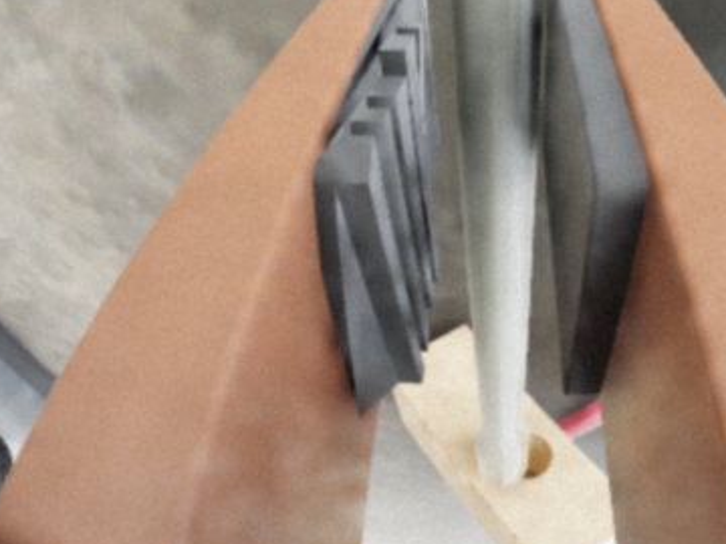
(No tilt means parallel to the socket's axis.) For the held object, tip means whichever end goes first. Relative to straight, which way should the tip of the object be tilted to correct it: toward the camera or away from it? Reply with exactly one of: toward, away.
toward
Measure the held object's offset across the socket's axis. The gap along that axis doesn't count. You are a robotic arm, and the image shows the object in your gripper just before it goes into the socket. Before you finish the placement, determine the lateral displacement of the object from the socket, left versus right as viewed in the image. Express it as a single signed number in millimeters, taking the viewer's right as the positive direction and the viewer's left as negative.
-7 mm
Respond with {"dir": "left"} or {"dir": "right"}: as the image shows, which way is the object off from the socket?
{"dir": "left"}
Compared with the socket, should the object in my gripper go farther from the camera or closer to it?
It should go farther from the camera.
